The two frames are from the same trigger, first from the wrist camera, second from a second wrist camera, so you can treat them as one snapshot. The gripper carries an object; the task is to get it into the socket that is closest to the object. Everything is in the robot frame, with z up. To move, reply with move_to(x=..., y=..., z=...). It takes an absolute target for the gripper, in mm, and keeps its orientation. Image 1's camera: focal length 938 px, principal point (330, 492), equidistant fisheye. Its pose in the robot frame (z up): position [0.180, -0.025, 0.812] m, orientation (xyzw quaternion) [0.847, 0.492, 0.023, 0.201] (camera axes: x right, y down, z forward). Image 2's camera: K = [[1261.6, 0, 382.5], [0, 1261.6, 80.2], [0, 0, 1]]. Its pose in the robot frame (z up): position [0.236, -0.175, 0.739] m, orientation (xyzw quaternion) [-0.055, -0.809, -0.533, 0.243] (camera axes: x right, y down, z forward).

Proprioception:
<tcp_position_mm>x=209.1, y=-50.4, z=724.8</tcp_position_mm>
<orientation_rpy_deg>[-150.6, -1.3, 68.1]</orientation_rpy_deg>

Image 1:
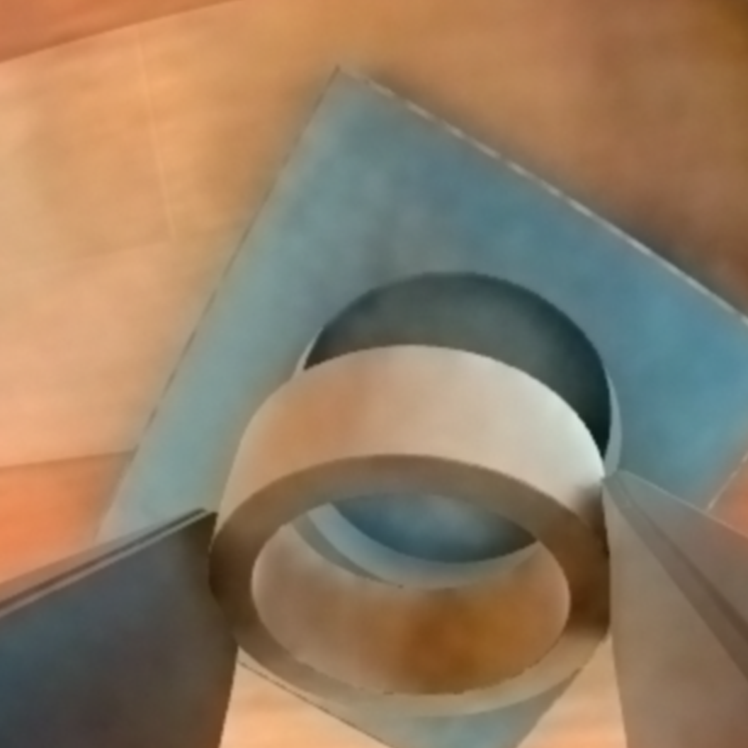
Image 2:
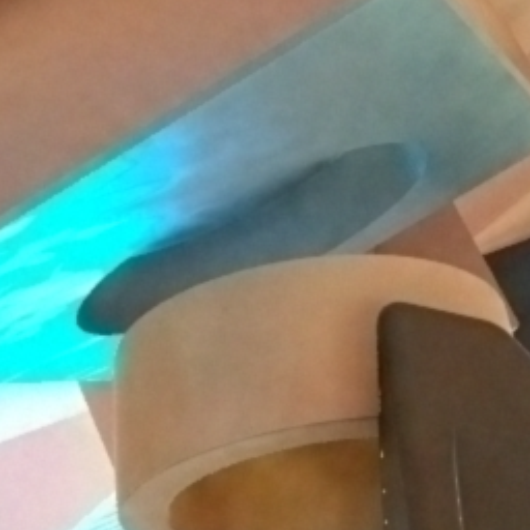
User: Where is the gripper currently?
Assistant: x=209.1, y=-50.4, z=724.8
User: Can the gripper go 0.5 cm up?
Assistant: move_to(x=209.1, y=-50.4, z=729.8)
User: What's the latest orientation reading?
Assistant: [-150.6, -1.3, 68.1]
